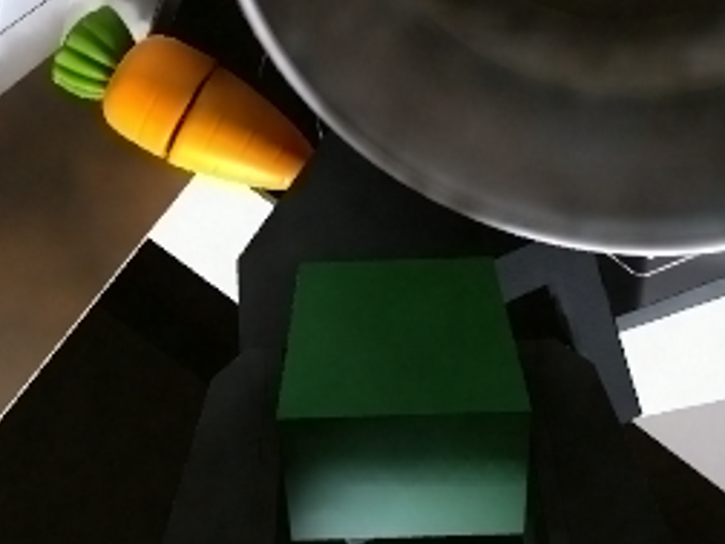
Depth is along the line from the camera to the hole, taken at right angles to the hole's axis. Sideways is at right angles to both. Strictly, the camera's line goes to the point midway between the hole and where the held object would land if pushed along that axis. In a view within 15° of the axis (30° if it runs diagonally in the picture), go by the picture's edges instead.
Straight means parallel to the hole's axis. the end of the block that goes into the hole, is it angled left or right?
right
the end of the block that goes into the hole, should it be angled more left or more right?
left
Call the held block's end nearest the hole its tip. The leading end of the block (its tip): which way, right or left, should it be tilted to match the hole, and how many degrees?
Left, 11°
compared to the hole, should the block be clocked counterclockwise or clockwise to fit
counterclockwise
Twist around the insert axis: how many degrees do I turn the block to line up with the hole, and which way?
18°, counterclockwise
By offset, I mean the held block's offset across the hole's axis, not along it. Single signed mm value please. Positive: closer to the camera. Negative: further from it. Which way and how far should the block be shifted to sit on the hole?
-31.0
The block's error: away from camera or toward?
Toward the camera.
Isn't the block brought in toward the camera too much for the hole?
Yes
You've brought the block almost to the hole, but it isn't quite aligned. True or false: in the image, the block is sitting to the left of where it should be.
True
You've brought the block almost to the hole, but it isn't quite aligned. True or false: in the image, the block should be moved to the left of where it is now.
False
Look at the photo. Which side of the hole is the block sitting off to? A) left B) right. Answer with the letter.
A
